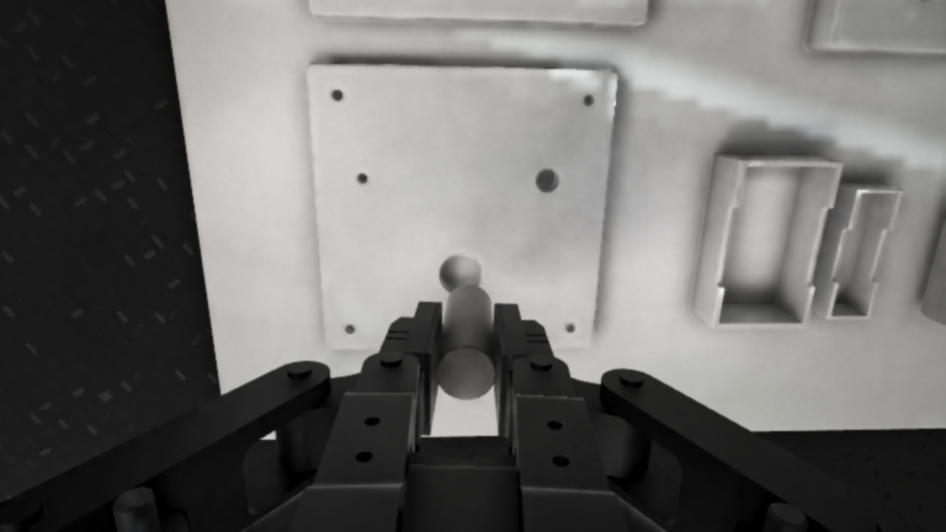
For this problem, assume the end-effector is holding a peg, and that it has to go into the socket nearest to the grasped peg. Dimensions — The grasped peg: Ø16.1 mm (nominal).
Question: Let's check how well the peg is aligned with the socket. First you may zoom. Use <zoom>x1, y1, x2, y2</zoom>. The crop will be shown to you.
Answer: <zoom>360, 250, 530, 420</zoom>
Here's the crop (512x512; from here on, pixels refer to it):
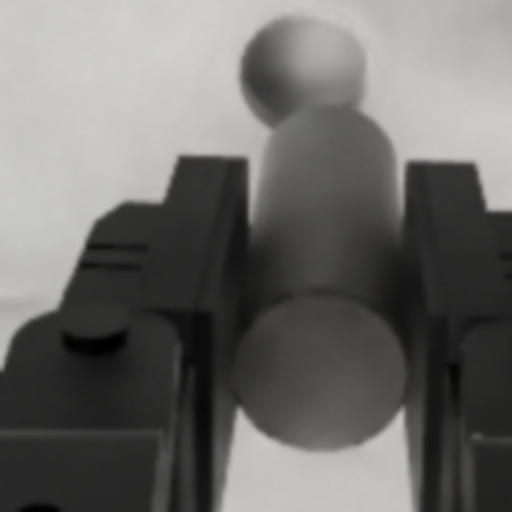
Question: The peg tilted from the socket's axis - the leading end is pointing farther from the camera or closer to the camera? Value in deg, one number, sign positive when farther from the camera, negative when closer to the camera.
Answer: 1
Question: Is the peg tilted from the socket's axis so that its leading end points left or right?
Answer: right
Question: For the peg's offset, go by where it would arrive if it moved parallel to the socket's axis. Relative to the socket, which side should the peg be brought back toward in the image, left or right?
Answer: Left
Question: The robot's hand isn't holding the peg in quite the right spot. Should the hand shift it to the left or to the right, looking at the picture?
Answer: It should shift it to the left.
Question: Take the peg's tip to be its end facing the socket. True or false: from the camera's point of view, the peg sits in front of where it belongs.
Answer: False
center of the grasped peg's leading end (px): [328, 168]
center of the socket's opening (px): [305, 75]
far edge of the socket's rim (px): [312, 136]
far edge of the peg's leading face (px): [335, 231]
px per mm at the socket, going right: 7.6
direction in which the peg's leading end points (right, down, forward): [0.01, -0.29, 0.96]
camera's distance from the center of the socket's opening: 21.1 cm
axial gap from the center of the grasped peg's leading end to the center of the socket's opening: 25.5 mm
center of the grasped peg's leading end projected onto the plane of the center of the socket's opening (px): [319, 96]
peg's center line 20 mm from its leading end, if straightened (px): [337, 239]
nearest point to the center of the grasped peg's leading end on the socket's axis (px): [312, 145]
